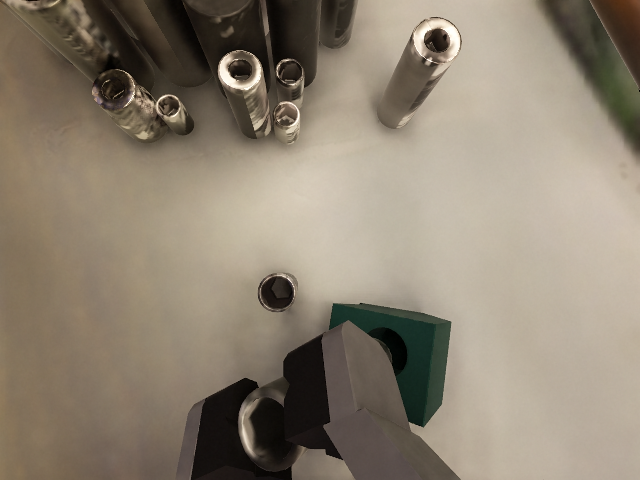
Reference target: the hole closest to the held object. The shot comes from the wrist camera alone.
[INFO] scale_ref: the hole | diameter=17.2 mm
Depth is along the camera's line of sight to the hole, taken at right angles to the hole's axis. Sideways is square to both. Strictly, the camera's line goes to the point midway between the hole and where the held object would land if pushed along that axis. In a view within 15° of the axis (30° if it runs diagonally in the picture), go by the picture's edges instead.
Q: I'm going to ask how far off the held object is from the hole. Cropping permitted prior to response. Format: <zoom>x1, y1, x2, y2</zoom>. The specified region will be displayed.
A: <zoom>340, 300, 440, 400</zoom>
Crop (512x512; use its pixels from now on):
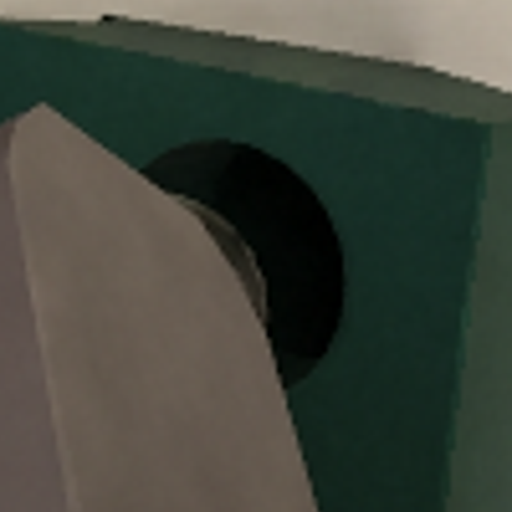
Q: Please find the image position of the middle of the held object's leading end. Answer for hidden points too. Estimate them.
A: (167, 299)
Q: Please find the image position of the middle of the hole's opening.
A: (221, 269)
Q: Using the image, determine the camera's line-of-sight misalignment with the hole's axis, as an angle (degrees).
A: 20°
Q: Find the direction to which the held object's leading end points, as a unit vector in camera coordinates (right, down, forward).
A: [0.44, 0.11, 0.89]
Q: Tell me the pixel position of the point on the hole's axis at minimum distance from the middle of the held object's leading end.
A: (215, 271)
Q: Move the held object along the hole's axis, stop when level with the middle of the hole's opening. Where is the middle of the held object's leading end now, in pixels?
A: (172, 297)
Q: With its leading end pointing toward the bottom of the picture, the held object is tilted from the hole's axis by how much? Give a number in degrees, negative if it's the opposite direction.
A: -5
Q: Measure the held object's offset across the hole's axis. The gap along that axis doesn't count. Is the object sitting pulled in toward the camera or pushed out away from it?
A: Pushed out away from the camera, 4.0 mm.
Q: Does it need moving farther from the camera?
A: No.
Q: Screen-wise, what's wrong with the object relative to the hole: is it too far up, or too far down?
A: It's too far down on the screen.
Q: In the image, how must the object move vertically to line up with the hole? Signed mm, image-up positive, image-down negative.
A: +0.7 mm
